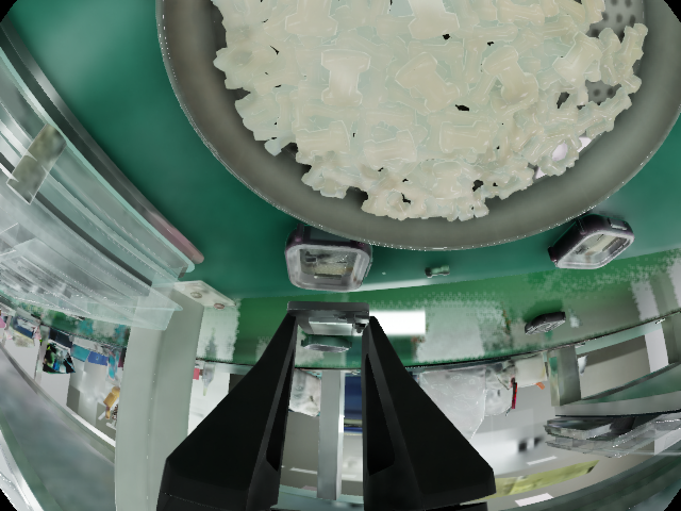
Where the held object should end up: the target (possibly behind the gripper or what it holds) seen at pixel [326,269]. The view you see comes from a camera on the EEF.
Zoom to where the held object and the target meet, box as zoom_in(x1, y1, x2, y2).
zoom_in(270, 230, 420, 380)
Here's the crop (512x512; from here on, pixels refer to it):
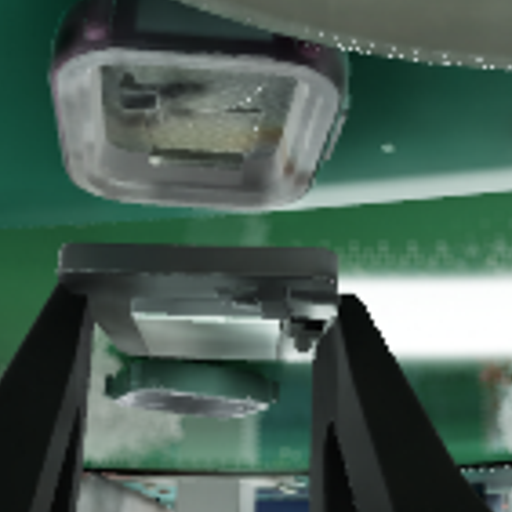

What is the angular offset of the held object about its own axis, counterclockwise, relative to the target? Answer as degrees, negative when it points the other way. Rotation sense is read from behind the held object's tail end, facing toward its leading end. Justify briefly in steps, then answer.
Across its leading end, its midline runs from [94, 293] to [337, 299]
Matched to the target, that would run from [91, 287] to [335, 305]
So it's rolled about 10° counterclockwise
Answer: +10

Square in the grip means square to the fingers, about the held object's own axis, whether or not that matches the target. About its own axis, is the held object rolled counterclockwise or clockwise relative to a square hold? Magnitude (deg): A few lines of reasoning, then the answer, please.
Across its leading end, its midline runs from [94, 293] to [337, 299]
Square in the fingers, that would run from [91, 287] to [335, 305]
So it's rolled about 10° counterclockwise
Answer: counterclockwise, 10°

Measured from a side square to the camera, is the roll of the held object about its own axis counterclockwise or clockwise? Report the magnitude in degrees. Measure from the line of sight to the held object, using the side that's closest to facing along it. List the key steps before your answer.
Across its leading end, its midline runs from [94, 293] to [337, 299]
Square to the camera, that would run from [91, 289] to [336, 303]
So it's rolled about 7° counterclockwise
Answer: counterclockwise, 7°

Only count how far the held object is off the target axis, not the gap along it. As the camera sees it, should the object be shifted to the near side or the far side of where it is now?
the far side

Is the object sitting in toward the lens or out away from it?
in

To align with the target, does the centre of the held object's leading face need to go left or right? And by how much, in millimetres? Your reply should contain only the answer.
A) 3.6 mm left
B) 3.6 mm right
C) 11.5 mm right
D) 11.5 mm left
A

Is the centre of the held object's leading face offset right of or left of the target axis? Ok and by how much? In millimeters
right, 3.6 mm
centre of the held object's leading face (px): [213, 297]
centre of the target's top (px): [193, 134]
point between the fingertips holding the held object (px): [208, 311]
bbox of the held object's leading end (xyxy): [53, 240, 339, 338]
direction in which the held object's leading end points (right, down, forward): [0.05, -0.88, 0.48]
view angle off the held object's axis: 74°
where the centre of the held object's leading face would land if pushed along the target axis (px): [221, 128]
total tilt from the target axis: 1°
